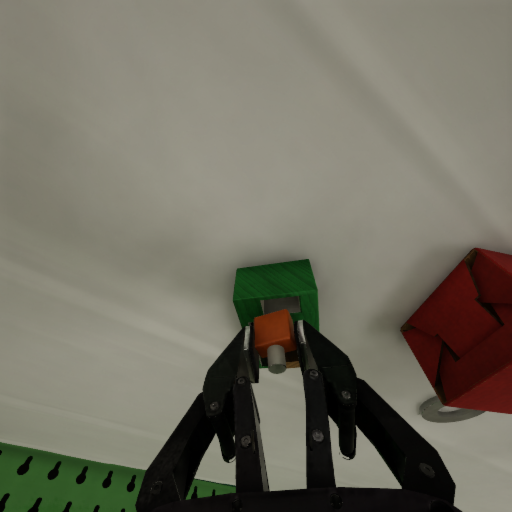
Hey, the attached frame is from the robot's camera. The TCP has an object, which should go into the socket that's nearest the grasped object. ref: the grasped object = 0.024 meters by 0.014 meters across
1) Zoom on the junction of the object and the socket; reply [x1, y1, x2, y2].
[220, 250, 350, 380]
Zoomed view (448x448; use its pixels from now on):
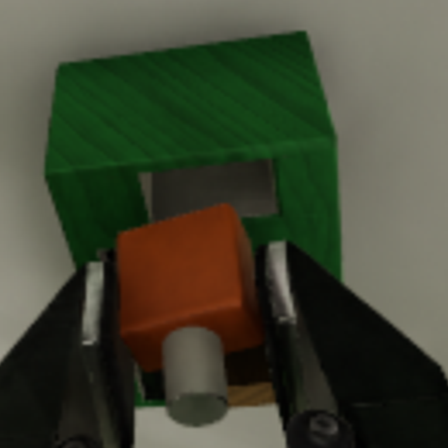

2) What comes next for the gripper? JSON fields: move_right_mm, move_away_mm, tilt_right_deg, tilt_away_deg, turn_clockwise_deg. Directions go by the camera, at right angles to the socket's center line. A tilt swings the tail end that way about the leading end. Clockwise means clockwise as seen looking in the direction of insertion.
{"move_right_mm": 5.9, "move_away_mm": -3.7, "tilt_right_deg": -1, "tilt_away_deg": 1, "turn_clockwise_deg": 12}

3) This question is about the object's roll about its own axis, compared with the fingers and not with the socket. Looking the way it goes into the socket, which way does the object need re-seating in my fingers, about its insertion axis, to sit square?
Clockwise

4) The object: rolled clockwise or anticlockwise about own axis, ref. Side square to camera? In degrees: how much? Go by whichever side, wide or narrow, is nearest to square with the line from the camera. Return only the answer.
Anticlockwise, 17°
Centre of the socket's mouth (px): (209, 197)
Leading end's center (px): (182, 233)
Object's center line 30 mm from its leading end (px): (194, 375)
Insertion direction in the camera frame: [0.02, -0.58, 0.81]
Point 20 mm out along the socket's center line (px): (217, 282)
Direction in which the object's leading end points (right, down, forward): [-0.01, -0.56, 0.83]
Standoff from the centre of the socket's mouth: 5.7 mm
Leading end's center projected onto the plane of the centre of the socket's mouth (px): (181, 211)
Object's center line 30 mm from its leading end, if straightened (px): (190, 378)
